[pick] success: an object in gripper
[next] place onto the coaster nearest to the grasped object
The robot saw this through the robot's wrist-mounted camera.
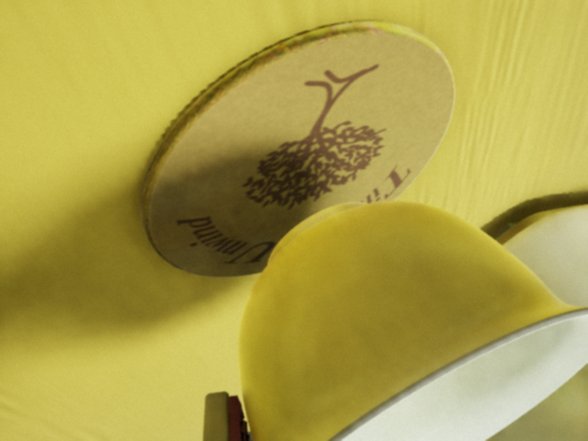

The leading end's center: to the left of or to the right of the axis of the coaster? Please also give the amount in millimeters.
7.0 mm left
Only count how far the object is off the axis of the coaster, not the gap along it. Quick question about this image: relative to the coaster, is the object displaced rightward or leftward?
It's displaced leftward.
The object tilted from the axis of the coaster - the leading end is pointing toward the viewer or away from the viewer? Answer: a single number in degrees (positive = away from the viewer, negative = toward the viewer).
1
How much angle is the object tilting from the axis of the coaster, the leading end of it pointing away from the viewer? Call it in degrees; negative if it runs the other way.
1
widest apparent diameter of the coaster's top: 349 px
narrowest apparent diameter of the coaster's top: 190 px
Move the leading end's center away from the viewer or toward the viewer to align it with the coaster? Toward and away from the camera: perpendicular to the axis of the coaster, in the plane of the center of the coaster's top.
away
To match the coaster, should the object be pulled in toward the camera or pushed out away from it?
Pushed out
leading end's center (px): [324, 244]
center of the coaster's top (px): [309, 173]
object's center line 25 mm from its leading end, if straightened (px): [371, 322]
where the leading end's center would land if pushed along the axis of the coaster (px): [283, 178]
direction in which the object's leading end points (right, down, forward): [-0.44, -0.74, 0.51]
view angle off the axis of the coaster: 58°
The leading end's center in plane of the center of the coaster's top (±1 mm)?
no
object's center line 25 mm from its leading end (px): [371, 322]
